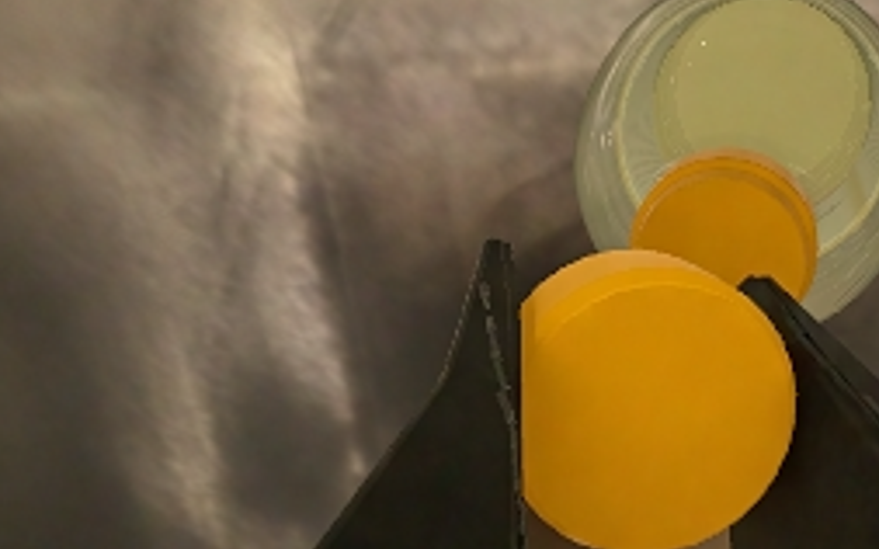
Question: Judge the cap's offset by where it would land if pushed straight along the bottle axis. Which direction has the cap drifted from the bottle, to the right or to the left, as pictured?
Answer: It has drifted to the left.

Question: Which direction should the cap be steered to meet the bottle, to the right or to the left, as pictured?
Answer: It should be steered to the right.

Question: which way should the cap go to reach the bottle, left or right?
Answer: right

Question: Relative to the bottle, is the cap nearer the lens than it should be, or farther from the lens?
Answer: Farther

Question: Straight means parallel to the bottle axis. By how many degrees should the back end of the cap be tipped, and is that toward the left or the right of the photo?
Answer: 17°, toward the left.

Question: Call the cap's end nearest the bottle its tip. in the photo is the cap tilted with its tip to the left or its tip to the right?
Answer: left

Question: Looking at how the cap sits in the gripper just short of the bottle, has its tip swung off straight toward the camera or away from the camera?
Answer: Its tip has swung 14° away from the camera.

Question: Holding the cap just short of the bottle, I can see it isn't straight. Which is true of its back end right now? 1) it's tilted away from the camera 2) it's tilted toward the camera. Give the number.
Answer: 2
